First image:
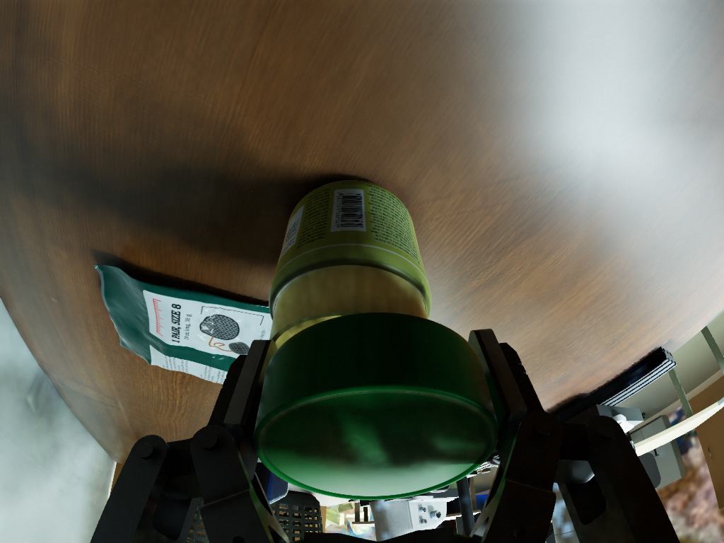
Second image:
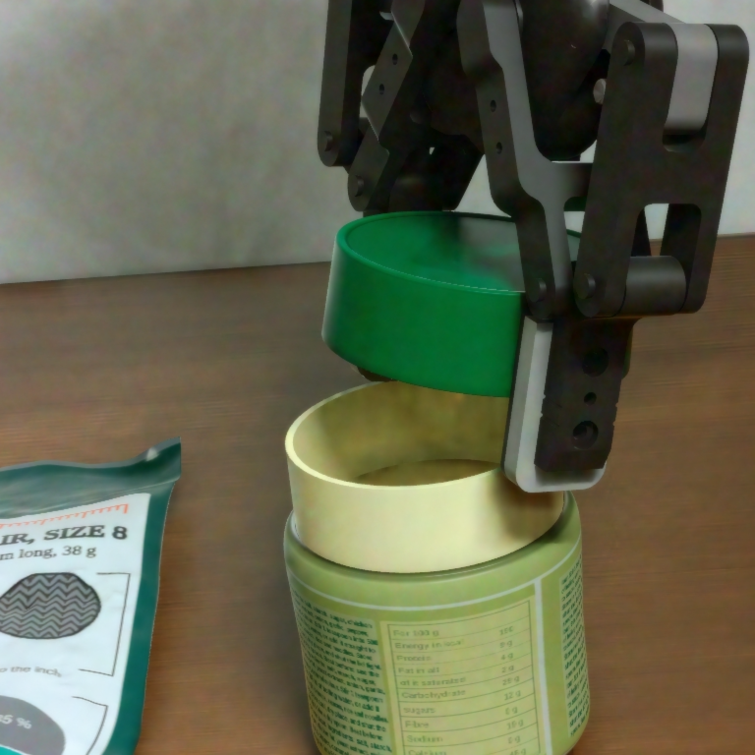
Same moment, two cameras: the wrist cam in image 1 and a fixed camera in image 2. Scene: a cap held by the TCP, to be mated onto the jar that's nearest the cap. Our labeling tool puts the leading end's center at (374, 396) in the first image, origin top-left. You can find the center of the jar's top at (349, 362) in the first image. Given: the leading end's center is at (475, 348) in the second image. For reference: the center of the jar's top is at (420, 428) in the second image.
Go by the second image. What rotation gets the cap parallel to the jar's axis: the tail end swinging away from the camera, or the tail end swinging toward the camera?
toward

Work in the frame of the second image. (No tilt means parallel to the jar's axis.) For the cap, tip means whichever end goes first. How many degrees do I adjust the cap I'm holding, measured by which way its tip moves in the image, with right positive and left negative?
12°

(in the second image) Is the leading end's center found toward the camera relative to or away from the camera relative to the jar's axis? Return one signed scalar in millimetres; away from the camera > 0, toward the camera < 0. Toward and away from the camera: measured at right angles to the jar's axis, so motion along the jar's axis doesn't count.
-2.9

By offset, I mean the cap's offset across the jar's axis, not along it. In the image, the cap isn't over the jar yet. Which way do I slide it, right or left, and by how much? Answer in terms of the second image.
Left, 14.0 mm
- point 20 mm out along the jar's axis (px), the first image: (350, 412)
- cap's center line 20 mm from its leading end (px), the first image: (376, 452)
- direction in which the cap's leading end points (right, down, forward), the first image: [0.00, -0.52, 0.85]
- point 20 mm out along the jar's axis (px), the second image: (412, 347)
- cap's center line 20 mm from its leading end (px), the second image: (485, 261)
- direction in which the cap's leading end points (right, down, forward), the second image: [-0.10, 0.95, 0.30]
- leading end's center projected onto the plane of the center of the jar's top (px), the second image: (483, 428)
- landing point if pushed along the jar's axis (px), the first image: (372, 345)

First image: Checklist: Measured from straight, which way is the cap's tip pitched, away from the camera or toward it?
The tip is pitched 13° away from the camera.

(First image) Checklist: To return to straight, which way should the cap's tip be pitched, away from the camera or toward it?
The tip should be pitched 13° toward the camera.
